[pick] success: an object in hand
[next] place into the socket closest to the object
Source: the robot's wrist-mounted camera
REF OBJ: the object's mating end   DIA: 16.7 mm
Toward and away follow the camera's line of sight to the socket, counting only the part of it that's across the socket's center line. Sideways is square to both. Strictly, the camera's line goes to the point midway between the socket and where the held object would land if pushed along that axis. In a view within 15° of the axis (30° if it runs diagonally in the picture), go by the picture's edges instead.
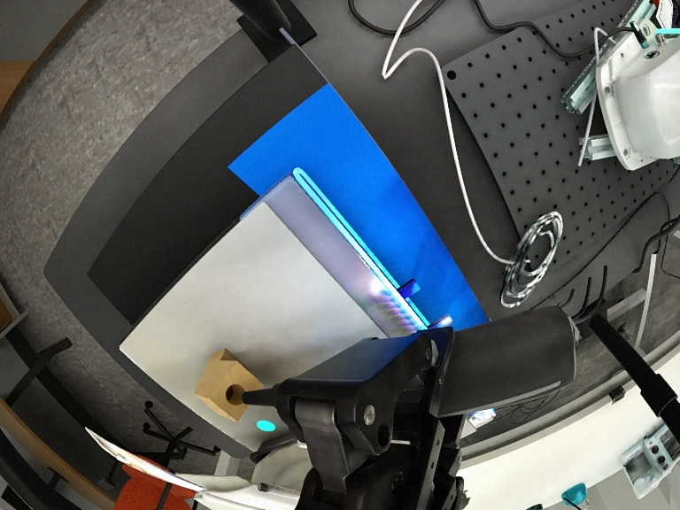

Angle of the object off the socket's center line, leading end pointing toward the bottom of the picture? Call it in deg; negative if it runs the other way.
11.4
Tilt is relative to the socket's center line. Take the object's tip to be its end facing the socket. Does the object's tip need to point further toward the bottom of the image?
No
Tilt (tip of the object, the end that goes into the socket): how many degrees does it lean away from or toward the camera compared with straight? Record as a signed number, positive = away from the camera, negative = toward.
-23.1°
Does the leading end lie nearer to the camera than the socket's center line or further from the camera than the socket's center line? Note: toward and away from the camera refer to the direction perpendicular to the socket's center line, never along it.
Nearer
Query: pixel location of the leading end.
(246, 398)
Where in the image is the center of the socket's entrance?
(235, 394)
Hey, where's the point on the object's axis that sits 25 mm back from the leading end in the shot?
(274, 397)
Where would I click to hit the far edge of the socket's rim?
(245, 397)
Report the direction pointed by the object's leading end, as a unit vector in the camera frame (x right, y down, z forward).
[-0.91, 0.26, 0.32]
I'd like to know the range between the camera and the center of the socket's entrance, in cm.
26.7 cm
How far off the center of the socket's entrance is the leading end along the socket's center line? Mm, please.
28.7 mm
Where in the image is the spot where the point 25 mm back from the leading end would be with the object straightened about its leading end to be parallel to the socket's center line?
(262, 401)
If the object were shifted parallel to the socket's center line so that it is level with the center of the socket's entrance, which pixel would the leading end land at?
(231, 394)
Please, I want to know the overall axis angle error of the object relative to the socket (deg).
25.6
